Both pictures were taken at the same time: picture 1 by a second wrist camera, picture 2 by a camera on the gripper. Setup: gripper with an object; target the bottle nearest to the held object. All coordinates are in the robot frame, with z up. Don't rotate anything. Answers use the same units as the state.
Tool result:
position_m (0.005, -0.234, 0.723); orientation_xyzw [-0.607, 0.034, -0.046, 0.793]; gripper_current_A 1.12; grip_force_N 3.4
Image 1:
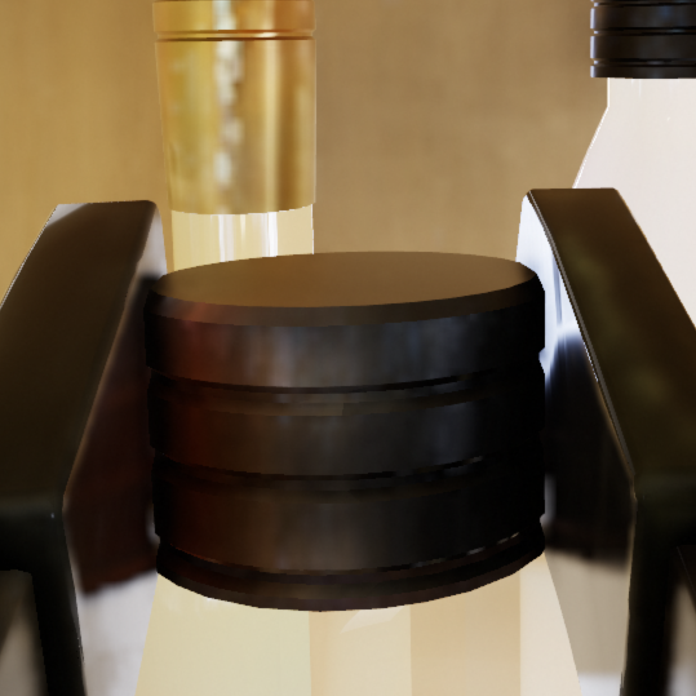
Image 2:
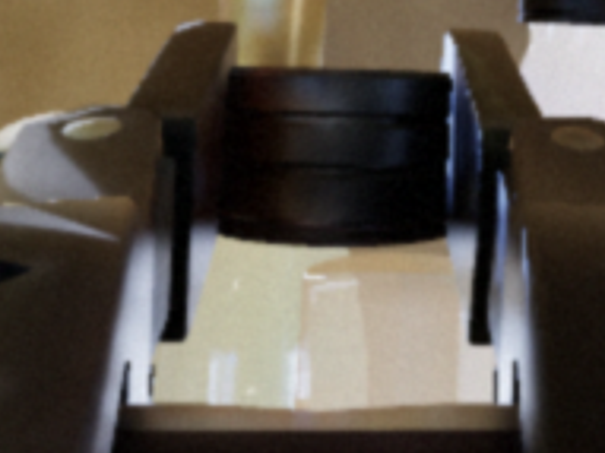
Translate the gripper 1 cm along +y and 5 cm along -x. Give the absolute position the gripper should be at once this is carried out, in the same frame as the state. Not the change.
(-0.045, -0.224, 0.723)
